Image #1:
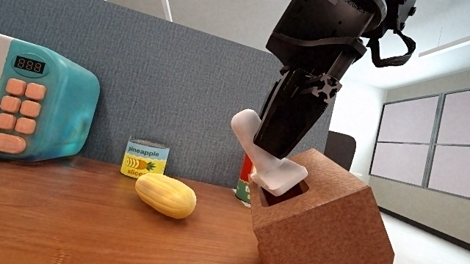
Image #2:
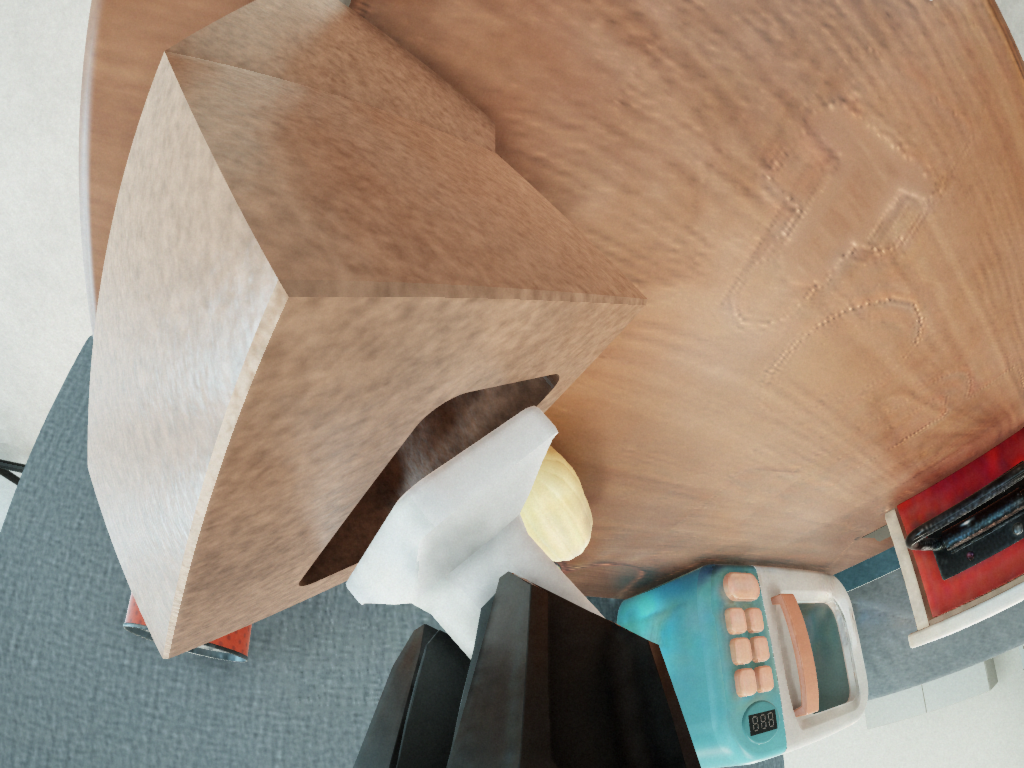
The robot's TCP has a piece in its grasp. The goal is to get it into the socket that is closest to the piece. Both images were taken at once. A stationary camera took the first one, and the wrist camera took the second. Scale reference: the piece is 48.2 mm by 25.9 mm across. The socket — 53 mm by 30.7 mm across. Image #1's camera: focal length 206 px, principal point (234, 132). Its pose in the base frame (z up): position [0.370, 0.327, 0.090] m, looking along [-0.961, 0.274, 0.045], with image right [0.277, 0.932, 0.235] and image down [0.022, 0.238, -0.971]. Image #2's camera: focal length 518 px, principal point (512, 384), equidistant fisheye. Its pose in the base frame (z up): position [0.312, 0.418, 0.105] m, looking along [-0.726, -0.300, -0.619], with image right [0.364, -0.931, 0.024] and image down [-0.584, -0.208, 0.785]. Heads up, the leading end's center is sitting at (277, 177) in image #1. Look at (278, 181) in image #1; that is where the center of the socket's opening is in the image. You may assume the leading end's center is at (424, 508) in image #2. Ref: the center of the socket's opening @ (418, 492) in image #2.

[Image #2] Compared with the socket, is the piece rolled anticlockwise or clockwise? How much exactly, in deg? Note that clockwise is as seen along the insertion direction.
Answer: anticlockwise, 18°

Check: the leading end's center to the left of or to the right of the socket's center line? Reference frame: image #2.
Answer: left

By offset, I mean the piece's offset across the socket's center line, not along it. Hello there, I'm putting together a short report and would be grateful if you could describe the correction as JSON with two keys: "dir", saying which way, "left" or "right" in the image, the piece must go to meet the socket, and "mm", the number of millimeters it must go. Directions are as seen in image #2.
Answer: {"dir": "right", "mm": 0.8}

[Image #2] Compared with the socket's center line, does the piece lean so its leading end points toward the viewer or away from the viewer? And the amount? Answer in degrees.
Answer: toward, 5°

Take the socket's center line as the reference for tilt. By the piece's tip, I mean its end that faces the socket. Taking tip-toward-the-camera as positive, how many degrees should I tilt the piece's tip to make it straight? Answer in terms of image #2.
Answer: -5 degrees

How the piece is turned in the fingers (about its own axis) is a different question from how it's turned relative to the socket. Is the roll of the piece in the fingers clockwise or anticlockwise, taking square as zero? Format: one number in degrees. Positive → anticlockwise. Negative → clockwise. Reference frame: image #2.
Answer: +16

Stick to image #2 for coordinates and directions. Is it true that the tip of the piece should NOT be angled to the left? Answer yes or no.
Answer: yes
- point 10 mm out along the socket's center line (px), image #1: (273, 169)
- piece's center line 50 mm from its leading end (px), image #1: (242, 117)
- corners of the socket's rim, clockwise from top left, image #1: (255, 176), (289, 162), (311, 190), (262, 209)
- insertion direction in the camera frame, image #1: [0.40, 0.91, 0.14]
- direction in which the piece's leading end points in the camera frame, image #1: [0.50, 0.86, 0.11]
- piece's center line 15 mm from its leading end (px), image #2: (486, 581)
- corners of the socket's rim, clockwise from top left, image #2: (437, 398), (569, 370), (410, 538), (292, 592)
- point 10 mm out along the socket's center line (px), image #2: (455, 543)
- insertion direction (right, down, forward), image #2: [-0.60, -0.74, 0.30]
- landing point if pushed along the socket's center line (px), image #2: (415, 495)
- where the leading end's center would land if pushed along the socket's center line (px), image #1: (278, 181)

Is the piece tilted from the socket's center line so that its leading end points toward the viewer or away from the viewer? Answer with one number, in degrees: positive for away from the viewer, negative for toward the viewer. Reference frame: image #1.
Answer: -1
